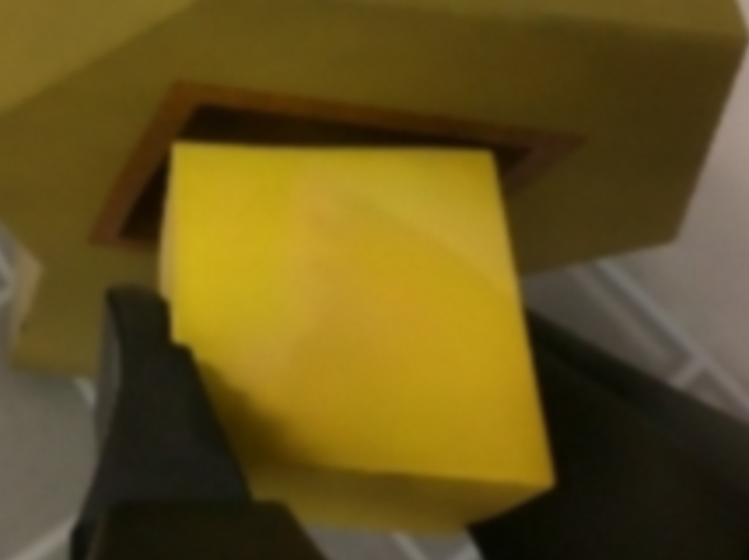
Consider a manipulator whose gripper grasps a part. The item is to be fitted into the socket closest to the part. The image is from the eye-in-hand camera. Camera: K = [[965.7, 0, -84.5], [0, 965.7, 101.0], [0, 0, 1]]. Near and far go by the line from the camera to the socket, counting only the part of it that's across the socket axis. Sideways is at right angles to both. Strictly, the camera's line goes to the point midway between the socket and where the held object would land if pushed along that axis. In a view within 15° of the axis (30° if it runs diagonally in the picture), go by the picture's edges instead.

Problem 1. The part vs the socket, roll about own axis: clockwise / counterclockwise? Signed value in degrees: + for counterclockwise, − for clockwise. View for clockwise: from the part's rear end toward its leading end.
12

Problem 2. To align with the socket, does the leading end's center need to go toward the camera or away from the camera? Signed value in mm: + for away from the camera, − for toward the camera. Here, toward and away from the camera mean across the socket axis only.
2

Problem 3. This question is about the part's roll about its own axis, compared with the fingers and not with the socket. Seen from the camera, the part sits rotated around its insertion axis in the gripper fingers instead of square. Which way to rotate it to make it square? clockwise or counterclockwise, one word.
clockwise

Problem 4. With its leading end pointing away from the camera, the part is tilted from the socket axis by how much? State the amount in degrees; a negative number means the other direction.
1

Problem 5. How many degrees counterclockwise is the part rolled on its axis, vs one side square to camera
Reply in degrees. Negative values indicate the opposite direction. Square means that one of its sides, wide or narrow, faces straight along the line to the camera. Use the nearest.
-12
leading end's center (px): (303, 208)
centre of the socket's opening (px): (300, 198)
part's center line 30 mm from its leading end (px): (328, 454)
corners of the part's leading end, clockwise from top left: (172, 138), (501, 145), (410, 267), (155, 256)
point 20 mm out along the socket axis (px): (315, 350)
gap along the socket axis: 3 mm
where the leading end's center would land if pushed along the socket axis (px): (301, 190)
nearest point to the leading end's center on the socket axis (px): (302, 216)
